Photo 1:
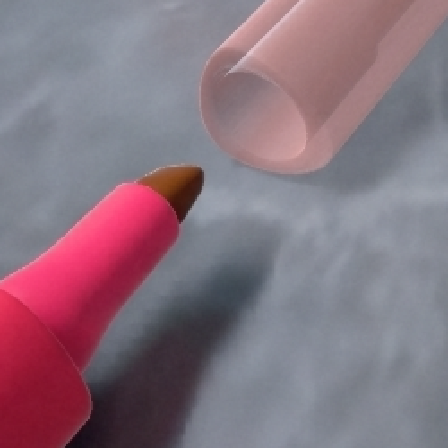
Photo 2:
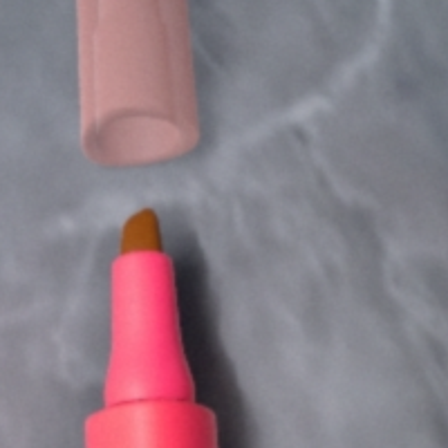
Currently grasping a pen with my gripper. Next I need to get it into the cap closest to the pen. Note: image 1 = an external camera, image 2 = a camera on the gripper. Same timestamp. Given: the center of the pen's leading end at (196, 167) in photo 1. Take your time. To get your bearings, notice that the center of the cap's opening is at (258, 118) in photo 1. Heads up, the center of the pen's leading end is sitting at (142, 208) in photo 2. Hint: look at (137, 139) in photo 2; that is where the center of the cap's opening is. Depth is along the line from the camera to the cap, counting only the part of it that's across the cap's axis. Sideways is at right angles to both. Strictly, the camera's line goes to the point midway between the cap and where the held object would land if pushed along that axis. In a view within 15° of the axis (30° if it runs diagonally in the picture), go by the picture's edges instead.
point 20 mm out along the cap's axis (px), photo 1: (143, 245)
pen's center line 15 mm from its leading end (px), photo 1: (101, 268)
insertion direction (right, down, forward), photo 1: [0.47, -0.59, 0.66]
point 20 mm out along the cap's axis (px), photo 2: (146, 283)
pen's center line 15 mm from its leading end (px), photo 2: (149, 321)
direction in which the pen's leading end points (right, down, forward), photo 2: [-0.05, -0.96, 0.27]
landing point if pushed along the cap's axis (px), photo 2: (137, 131)
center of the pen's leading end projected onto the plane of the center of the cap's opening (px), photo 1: (256, 101)

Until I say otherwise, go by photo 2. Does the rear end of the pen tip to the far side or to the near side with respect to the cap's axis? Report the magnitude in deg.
1° to the near side

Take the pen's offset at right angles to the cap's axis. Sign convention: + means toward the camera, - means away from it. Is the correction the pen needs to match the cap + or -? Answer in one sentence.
The correction is -.

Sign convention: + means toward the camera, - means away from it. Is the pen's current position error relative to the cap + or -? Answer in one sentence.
The error is +.

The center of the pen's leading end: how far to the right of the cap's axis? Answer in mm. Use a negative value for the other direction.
0.1

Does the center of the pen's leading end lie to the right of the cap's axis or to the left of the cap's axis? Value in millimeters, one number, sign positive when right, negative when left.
0.1

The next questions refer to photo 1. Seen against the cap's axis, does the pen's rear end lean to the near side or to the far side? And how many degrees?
0°
